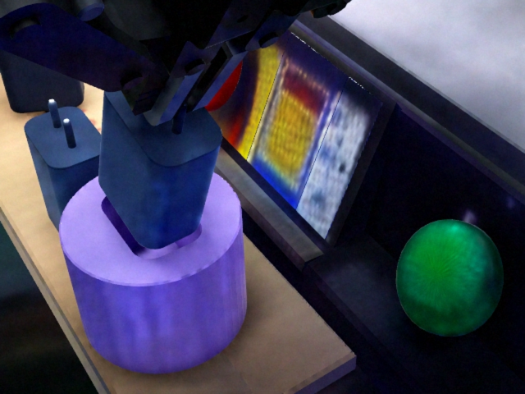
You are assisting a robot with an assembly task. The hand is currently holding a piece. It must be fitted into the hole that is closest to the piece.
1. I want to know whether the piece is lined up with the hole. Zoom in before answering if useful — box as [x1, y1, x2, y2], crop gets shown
[0, 80, 280, 360]
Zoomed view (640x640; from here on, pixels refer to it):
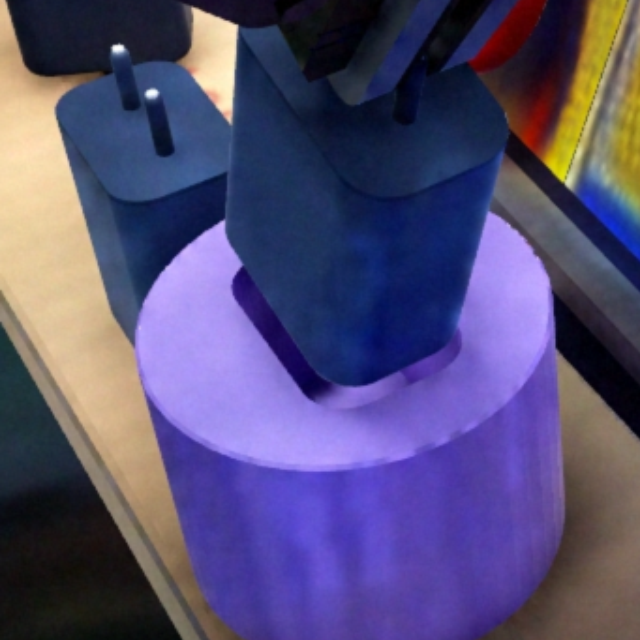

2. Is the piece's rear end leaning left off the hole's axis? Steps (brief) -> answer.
Lower end at [340, 276]
30 mm back along its center line: [359, 155]
If it were straight, that would be at [314, 115]
The difference has a component of 38.1 px right
At about 7.44 px/mm, that's 38.1 / 7.44 = 5.1 mm
Its rear end leans asin(5.1 / 30) = 10° that way, so its lower end points left
Answer: no

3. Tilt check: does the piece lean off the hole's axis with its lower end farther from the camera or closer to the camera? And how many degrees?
farther, 16 degrees

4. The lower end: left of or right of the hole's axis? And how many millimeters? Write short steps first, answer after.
Lower end at [340, 276], hole at [344, 312]
Gap along the axis ≈ 7.4 mm
Pushed straight in, it lands at [346, 313]
Its miss has a component of 1.2 px right
Scale that way ≈ 6.72 px/mm
Offset = 1.2 / 6.72 = 0.2 mm
Answer: right, 0.2 mm

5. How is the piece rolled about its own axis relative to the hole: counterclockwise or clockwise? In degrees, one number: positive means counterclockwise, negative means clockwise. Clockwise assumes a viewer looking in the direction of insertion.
4
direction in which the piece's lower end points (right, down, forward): [-0.20, 0.55, 0.81]
